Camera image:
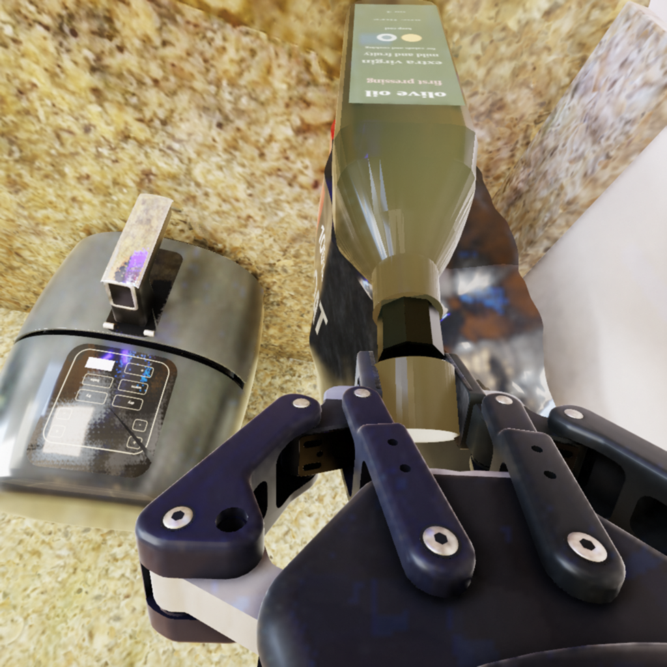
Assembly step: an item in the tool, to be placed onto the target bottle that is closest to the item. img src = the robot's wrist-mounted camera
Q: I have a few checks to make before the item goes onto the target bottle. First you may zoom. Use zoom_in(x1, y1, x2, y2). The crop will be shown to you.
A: zoom_in(320, 320, 490, 490)
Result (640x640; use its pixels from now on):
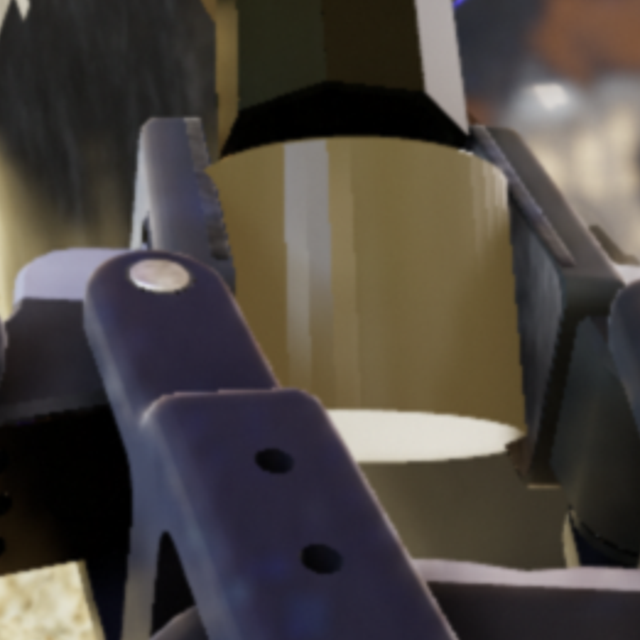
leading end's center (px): (345, 186)
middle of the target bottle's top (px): (341, 149)
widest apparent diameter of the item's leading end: 316 px
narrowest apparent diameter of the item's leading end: 96 px
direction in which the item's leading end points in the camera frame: [0.04, -0.92, 0.39]
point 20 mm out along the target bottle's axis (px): (353, 320)
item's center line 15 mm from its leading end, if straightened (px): (354, 320)
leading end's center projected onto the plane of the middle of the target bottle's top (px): (341, 132)

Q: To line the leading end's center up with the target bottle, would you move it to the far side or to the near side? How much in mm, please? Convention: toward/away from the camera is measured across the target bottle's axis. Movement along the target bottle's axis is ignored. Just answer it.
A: 3.4 mm to the far side

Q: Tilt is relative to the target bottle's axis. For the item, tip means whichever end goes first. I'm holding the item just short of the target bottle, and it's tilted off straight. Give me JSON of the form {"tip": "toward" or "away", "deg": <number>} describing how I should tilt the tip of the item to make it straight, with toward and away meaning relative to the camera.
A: {"tip": "away", "deg": 12}

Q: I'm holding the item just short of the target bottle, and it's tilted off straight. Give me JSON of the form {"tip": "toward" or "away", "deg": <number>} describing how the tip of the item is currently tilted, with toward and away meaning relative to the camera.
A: {"tip": "toward", "deg": 12}

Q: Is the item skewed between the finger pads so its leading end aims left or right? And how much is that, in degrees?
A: 0°

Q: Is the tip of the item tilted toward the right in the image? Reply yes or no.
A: yes
